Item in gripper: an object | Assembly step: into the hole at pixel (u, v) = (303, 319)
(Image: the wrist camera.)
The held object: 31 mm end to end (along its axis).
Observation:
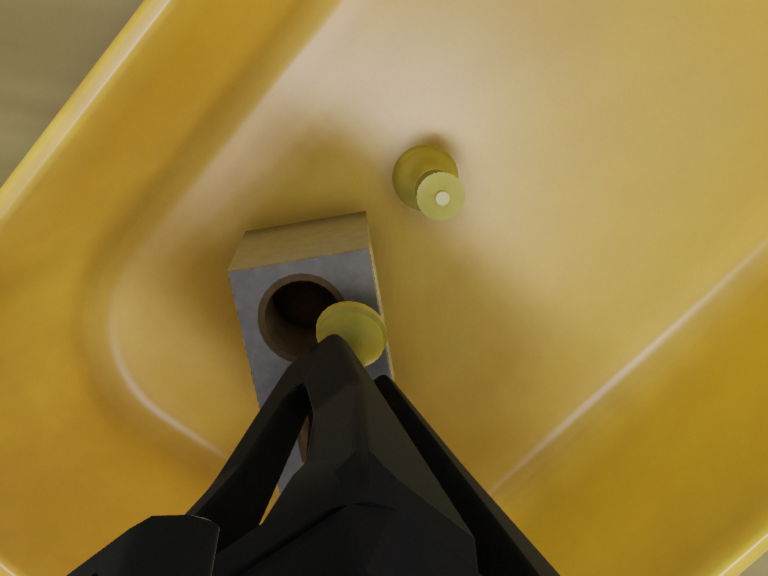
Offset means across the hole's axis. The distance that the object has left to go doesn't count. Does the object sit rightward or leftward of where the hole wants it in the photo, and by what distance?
Rightward, 11.0 mm
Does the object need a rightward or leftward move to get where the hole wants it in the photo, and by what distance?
Leftward, 11.0 mm
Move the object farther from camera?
Yes
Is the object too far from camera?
No
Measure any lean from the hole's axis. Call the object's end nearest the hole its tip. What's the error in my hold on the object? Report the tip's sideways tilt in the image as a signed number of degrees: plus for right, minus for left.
4°
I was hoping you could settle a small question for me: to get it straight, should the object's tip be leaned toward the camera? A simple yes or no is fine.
No
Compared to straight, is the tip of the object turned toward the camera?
Yes
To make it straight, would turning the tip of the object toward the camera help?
No
